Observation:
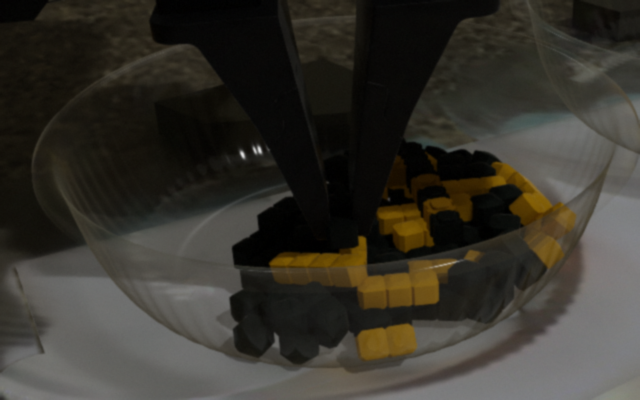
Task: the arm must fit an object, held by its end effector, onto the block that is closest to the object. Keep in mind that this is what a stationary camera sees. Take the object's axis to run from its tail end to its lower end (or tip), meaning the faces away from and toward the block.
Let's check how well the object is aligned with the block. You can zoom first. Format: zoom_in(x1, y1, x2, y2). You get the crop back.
zoom_in(300, 170, 430, 300)
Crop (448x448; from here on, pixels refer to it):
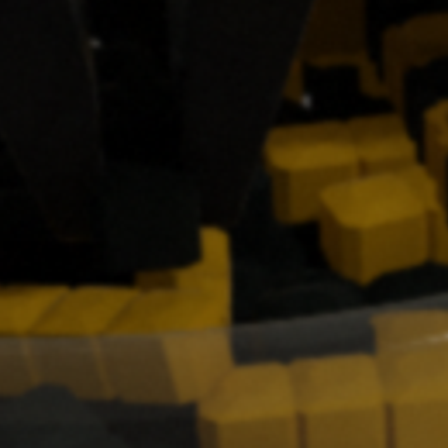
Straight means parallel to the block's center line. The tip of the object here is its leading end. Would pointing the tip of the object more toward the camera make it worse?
Yes
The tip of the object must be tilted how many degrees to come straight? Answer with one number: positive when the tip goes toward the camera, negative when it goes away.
-7°
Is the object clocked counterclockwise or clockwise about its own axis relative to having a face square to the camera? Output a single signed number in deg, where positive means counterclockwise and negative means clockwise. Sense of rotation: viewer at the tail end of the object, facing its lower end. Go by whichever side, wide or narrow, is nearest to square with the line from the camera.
-1
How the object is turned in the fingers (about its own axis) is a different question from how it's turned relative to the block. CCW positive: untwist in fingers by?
+2°
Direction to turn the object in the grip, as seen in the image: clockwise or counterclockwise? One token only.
counterclockwise
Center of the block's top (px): [180, 265]
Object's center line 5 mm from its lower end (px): [141, 153]
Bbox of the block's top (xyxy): [132, 218, 227, 314]
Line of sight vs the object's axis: 66 deg
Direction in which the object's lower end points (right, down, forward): [0.09, 0.92, 0.38]
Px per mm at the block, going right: 12.4
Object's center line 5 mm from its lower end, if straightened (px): [143, 156]
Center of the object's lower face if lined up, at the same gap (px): [175, 191]
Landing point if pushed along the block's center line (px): [151, 285]
